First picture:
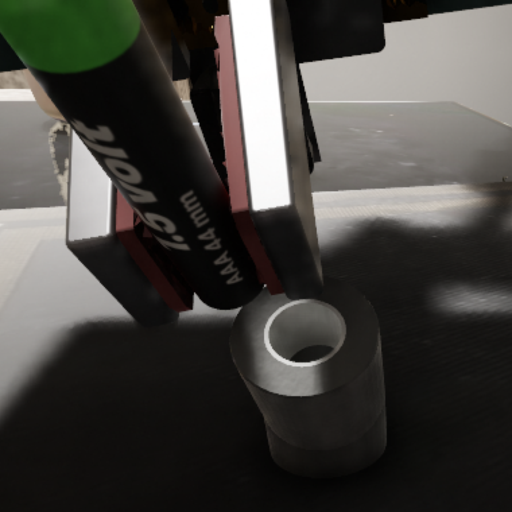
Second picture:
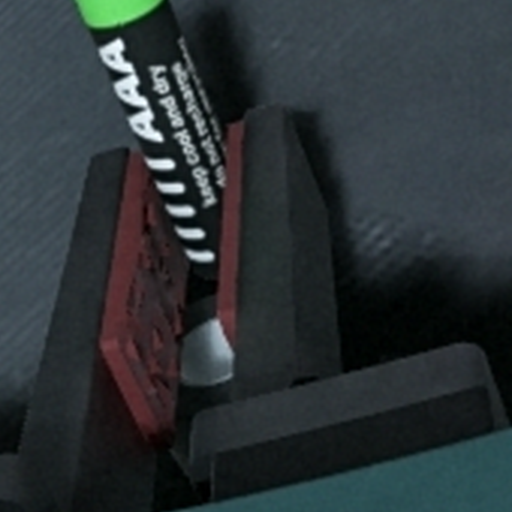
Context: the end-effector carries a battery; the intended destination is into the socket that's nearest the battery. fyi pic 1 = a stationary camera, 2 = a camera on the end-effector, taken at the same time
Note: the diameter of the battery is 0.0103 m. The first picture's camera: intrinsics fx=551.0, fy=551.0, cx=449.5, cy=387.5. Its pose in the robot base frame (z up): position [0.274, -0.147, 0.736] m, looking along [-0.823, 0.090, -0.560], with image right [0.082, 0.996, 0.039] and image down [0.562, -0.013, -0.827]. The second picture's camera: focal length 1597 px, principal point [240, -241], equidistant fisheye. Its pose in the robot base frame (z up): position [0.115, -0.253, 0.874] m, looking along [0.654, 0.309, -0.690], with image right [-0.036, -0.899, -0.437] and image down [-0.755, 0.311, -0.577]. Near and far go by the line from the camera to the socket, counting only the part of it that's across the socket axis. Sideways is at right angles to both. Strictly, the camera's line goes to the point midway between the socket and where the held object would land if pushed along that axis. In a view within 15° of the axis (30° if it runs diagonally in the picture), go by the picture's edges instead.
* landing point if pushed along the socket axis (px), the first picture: [255, 335]
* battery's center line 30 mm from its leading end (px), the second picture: [147, 60]

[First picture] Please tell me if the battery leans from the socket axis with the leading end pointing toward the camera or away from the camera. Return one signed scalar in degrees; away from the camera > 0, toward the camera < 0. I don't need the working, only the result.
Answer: 4

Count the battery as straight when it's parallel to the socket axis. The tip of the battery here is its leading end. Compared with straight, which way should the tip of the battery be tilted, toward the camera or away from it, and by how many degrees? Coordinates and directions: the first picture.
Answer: Toward the camera, 4°
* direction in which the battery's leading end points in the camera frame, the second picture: [0.33, 0.91, 0.24]
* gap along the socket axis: 14.3 mm
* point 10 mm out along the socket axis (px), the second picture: [186, 296]
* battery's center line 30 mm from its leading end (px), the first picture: [124, 107]
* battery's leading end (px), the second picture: [231, 257]
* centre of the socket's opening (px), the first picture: [305, 331]
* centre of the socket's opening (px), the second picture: [217, 349]
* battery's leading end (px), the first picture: [231, 281]
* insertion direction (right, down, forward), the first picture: [-0.06, 0.47, 0.88]
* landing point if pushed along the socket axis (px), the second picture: [274, 335]
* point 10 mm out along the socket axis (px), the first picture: [294, 296]
